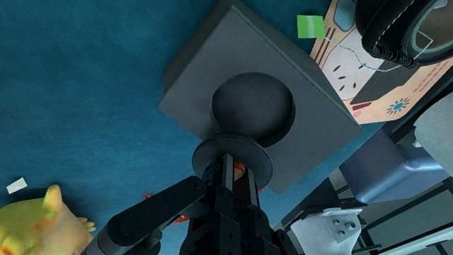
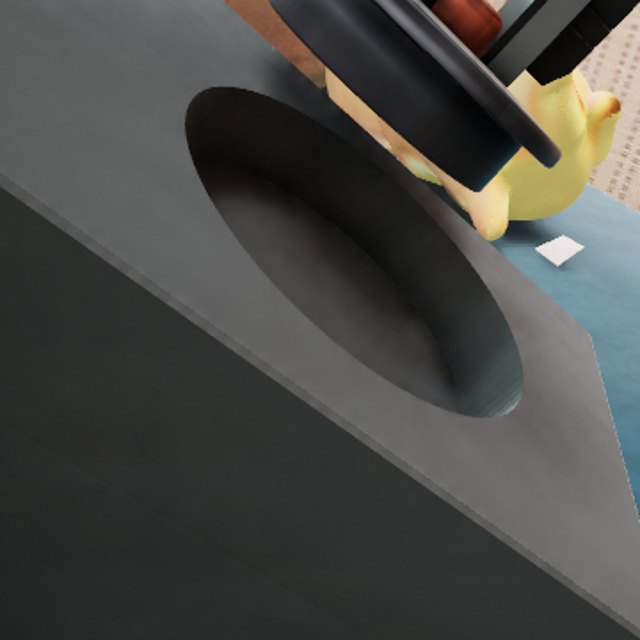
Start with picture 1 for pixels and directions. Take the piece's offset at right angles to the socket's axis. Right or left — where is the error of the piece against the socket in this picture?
Left
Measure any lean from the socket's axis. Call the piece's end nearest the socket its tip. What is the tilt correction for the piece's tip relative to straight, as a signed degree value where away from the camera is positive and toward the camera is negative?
+8°
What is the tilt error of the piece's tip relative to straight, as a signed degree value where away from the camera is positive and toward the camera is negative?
-8°
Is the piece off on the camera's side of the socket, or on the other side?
the other side
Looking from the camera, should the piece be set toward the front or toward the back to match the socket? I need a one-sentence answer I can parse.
It should be set toward the front.
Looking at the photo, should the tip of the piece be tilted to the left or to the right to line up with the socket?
To the left.
